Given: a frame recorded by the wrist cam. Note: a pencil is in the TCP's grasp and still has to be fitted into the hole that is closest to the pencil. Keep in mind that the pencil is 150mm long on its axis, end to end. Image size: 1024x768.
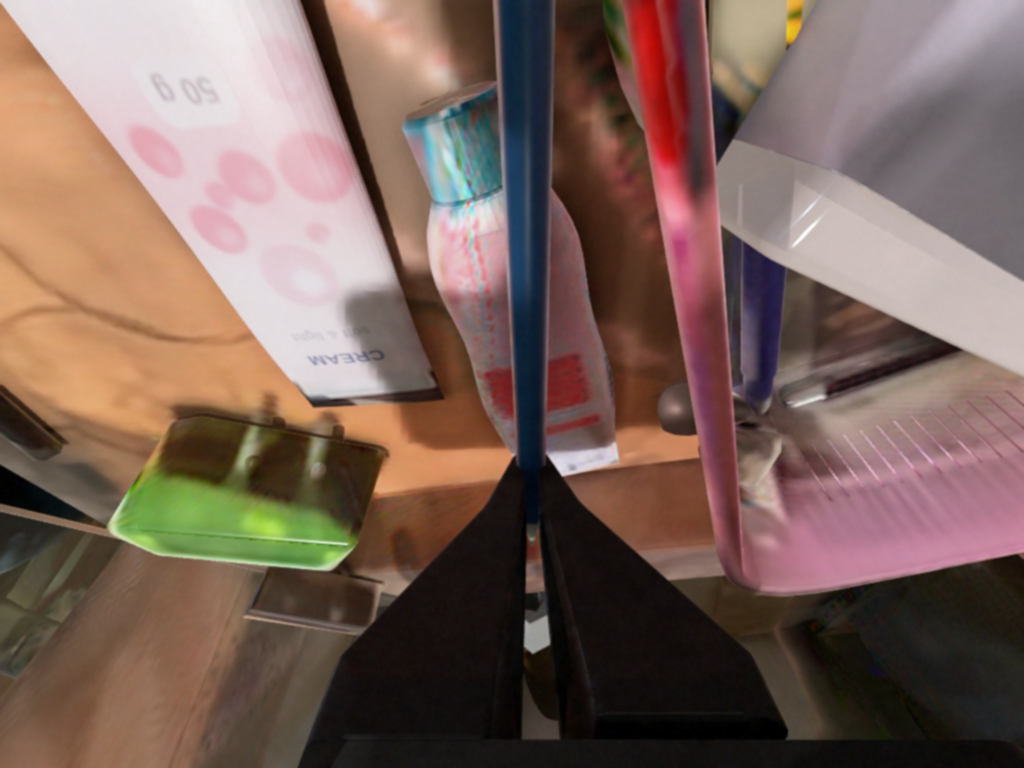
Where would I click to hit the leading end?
[532, 545]
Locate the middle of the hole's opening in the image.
[531, 599]
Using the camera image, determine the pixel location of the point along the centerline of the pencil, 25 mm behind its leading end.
[531, 502]
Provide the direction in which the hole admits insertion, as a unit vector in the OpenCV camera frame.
[0.06, 0.75, 0.66]
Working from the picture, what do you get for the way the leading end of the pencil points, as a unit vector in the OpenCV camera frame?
[0.04, 0.79, 0.61]
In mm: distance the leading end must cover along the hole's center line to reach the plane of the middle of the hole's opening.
54.3 mm
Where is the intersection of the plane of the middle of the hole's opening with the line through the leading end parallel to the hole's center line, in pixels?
[535, 603]
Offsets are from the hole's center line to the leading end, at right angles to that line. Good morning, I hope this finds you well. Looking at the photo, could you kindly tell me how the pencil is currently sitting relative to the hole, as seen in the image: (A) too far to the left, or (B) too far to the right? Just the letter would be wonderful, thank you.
B
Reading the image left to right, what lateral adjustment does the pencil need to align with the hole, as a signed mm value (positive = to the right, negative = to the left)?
-1.6 mm
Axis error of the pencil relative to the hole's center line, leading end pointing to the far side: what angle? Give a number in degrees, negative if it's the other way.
-3
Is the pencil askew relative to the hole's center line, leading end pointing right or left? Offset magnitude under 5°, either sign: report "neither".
neither
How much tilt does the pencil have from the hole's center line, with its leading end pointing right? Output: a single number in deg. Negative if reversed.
-1
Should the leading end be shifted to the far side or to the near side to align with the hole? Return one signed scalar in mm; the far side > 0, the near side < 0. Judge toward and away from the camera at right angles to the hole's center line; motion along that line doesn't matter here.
1.7
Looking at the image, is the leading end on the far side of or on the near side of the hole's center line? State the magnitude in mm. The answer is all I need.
1.7 mm to the near side
